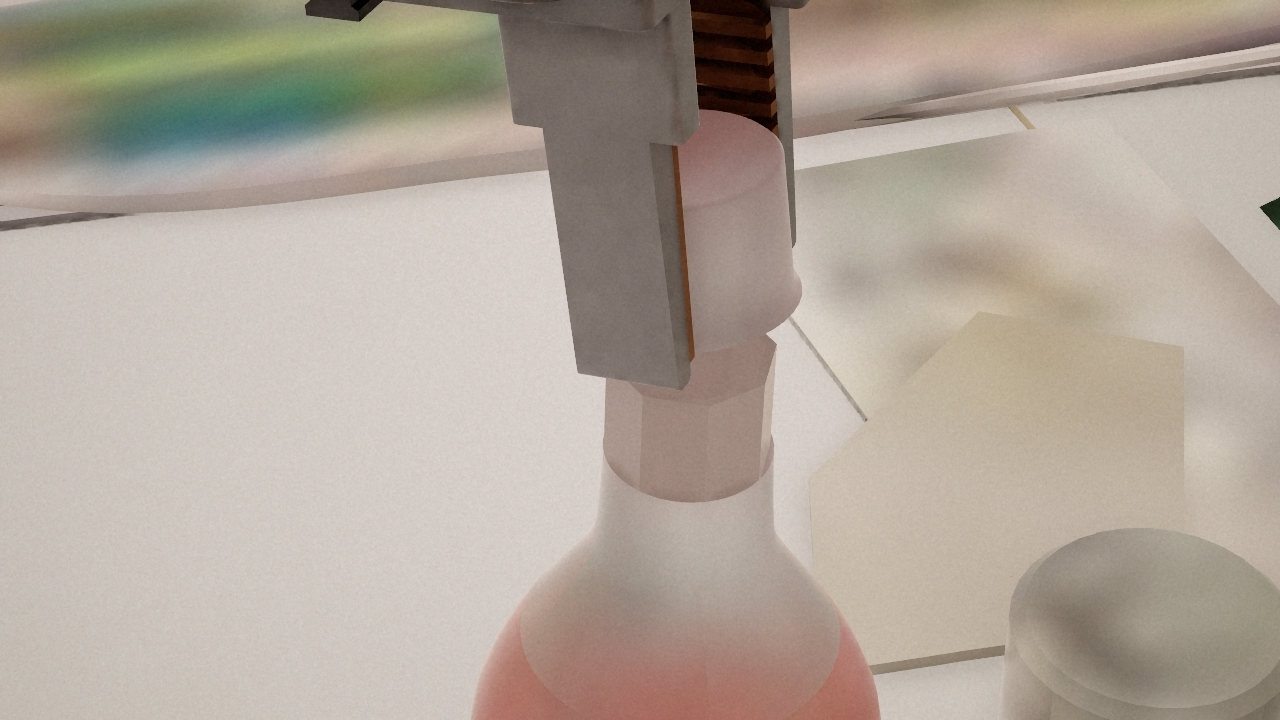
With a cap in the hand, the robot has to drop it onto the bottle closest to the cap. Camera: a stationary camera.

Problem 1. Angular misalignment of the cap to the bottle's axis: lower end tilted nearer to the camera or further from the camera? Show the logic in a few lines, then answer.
Lower end at (690, 296)
10 mm back along its center line: (684, 234)
If it were straight, that would be at (692, 239)
The difference has a component of 5.7 px further from the camera
At about 4.29 px/mm, that's 5.7 / 4.29 = 1.3 mm
Its tail end leans asin(1.3 / 10) = 7° that way, so its lower end points nearer to the camera
So: Nearer
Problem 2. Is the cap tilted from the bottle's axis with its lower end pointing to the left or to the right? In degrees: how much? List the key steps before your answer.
Lower end at (690, 296)
10 mm back along its center line: (684, 234)
If it were straight, that would be at (692, 239)
The difference has a component of 9.2 px to the left
At about 7.2 px/mm, that's 9.2 / 7.2 = 1.3 mm
Its tail end leans asin(1.3 / 10) = 7° that way, so its lower end points to the right
So: 7° right
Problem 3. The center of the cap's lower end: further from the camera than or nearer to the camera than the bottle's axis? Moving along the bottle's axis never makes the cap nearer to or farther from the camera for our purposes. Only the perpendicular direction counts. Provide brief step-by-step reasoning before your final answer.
Lower end at (690, 296), bottle at (692, 351)
Gap along the axis ≈ 8.2 mm
Pushed straight on, it lands at (688, 342)
Its miss has a component of 9.4 px further from the camera
Scale that way ≈ 4.38 px/mm
Offset = 9.4 / 4.38 = 2.1 mm
So: Further
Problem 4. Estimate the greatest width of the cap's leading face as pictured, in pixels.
224
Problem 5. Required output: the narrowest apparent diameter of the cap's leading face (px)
110
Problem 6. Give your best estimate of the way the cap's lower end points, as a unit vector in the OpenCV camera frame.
[0.09, 0.86, 0.51]
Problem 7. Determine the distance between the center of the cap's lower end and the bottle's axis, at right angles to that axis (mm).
2.3
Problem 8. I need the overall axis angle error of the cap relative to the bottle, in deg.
11
